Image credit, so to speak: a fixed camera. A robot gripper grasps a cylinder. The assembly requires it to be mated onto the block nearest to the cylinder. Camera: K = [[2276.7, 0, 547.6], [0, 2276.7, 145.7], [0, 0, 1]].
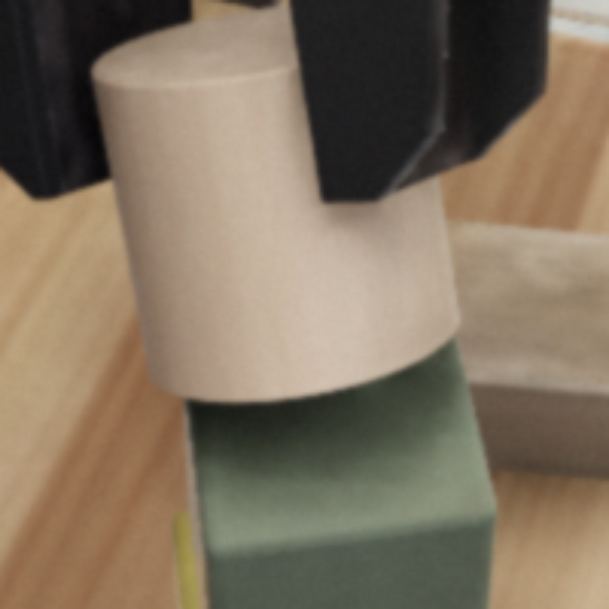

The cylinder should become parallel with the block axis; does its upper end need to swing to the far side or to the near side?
near side

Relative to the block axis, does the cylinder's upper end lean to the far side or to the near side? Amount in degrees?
far side, 27°

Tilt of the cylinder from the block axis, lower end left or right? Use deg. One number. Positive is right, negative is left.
9

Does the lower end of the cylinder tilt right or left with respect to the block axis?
right

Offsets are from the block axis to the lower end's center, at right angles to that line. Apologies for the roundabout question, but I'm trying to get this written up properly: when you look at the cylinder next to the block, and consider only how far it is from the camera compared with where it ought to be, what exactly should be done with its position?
Move it closer to the camera

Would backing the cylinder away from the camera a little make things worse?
Yes

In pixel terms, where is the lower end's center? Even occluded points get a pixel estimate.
(304, 342)

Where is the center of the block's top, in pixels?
(333, 412)

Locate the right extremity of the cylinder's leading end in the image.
(459, 316)

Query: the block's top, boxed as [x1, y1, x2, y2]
[176, 291, 501, 549]

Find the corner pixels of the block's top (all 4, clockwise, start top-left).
(176, 319), (447, 291), (501, 512), (204, 549)

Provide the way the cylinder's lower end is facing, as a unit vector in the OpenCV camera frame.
[0.14, 0.96, 0.26]

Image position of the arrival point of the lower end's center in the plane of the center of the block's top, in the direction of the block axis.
(305, 401)

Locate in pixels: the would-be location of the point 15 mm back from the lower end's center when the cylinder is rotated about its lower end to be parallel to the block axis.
(303, 223)
